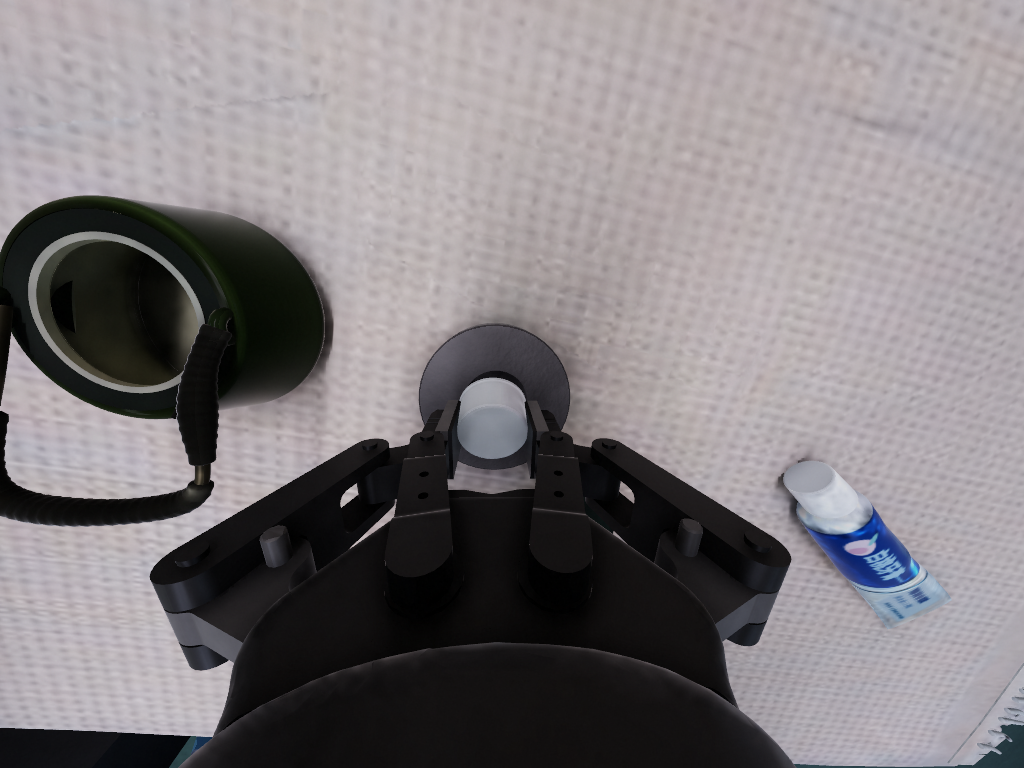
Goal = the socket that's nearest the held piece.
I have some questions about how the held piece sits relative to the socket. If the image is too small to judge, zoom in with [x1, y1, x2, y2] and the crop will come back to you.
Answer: [430, 340, 550, 460]
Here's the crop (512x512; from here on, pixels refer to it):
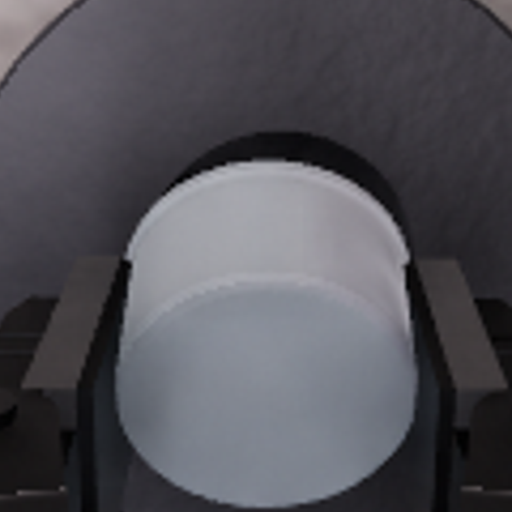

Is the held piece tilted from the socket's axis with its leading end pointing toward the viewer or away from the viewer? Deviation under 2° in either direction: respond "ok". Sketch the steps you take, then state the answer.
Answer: Leading end at (268, 282)
20 mm back along its center line: (267, 393)
If it were straight, that would be at (270, 341)
The difference has a component of 55.2 px away from the viewer
At about 8.92 px/mm, that's 55.2 / 8.92 = 6.2 mm
Its tail end leans asin(6.2 / 20) = 18° that way, so its leading end points toward the viewer
Answer: Toward

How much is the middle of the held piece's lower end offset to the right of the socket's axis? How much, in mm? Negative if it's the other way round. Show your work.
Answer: Leading end at (268, 282), socket at (280, 262)
Gap along the axis ≈ 14.6 mm
Pushed straight in, it lands at (267, 247)
Its miss has a component of 12.8 px to the left
Scale that way ≈ 7.69 px/mm
Offset = 12.8 / 7.69 = 1.7 mm
Answer: -1.7

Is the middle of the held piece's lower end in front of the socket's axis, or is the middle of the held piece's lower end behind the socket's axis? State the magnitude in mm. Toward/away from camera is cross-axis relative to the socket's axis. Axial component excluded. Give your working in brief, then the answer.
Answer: Leading end at (268, 282), socket at (280, 262)
Gap along the axis ≈ 14.6 mm
Pushed straight in, it lands at (267, 247)
Its miss has a component of 15.4 px toward the viewer
Scale that way ≈ 7.36 px/mm
Offset = 15.4 / 7.36 = 2.1 mm
Answer: In front, 2.1 mm

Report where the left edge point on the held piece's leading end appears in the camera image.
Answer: (124, 287)

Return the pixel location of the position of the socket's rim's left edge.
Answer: (145, 269)

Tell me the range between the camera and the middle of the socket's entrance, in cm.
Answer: 17.1 cm

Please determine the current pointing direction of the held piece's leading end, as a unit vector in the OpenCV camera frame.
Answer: [-0.05, -0.53, 0.85]
